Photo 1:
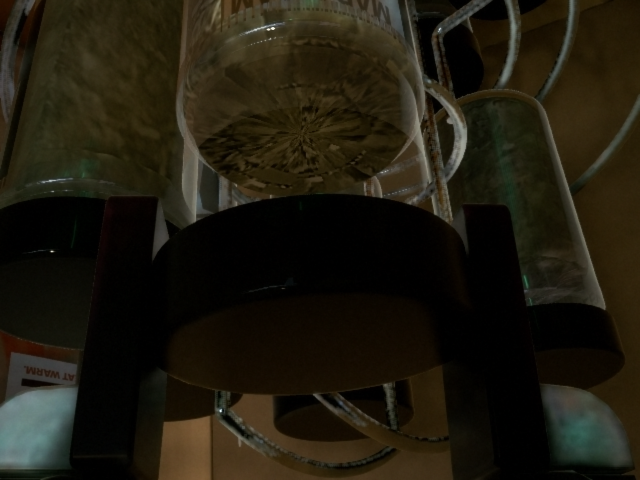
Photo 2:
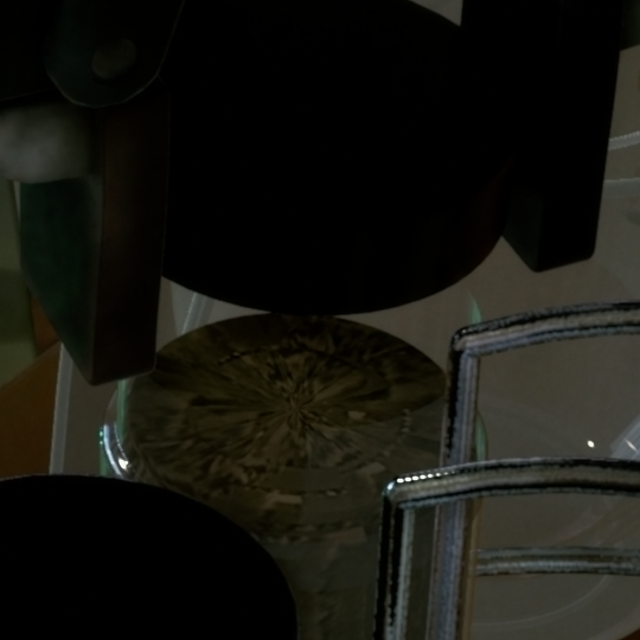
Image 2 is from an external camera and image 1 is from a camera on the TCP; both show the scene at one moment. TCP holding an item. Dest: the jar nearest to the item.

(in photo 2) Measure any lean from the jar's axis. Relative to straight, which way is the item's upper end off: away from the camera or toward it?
Its upper end is off toward the camera.
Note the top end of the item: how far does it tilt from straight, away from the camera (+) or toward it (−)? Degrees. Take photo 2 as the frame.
-3°
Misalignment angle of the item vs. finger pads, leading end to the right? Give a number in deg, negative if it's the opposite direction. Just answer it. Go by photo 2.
-4
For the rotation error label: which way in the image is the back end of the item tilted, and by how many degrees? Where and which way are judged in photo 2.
Right, 3°
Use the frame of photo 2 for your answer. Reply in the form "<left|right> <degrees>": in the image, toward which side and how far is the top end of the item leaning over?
right 3
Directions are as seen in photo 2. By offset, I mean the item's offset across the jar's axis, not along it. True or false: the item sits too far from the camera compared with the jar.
True
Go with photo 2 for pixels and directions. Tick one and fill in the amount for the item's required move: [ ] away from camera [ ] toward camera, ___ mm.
Toward camera, 1.6 mm
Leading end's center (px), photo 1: [309, 272]
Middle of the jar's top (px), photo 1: [302, 134]
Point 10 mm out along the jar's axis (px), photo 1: [305, 181]
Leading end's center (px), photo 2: [296, 185]
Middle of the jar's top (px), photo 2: [295, 408]
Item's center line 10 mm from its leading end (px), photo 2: [305, 108]
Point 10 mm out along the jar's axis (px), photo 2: [299, 334]
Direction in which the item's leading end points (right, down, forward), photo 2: [-0.08, 0.80, 0.60]
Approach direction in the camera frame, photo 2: [-0.03, 0.83, 0.55]
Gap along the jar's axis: 28.2 mm
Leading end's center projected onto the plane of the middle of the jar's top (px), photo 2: [284, 399]
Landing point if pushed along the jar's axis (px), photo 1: [300, 126]
